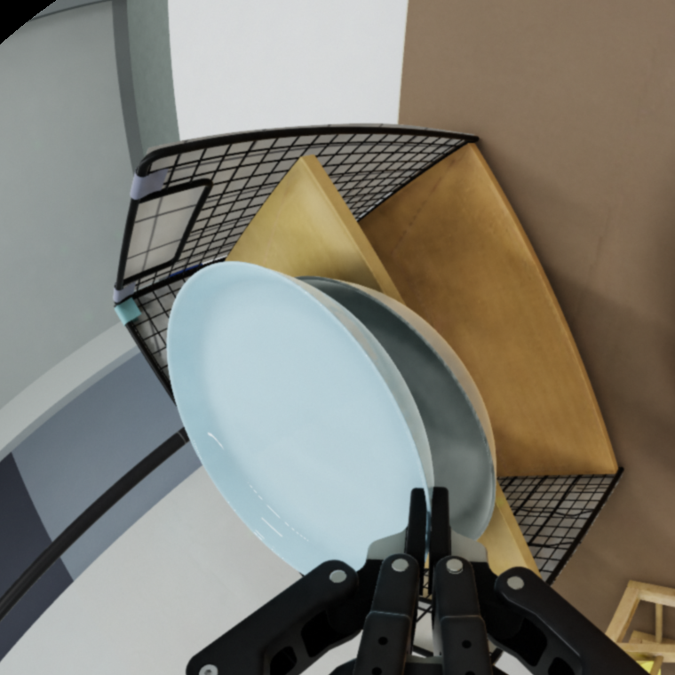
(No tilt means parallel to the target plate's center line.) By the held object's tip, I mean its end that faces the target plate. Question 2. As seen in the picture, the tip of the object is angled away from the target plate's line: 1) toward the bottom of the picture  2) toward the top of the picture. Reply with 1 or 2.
1

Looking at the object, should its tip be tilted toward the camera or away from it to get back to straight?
toward

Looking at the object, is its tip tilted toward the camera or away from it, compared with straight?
away

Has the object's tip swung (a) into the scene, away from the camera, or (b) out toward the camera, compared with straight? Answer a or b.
a

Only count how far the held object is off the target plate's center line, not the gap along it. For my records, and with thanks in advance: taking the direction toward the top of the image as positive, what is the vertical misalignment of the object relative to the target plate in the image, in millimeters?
+17.5 mm

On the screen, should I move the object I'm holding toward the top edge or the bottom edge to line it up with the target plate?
bottom

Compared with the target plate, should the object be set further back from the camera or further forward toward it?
Further back

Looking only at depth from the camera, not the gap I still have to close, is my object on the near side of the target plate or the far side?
It's on the near side.

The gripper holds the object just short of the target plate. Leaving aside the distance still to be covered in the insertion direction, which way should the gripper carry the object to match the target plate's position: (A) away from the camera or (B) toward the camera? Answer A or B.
A
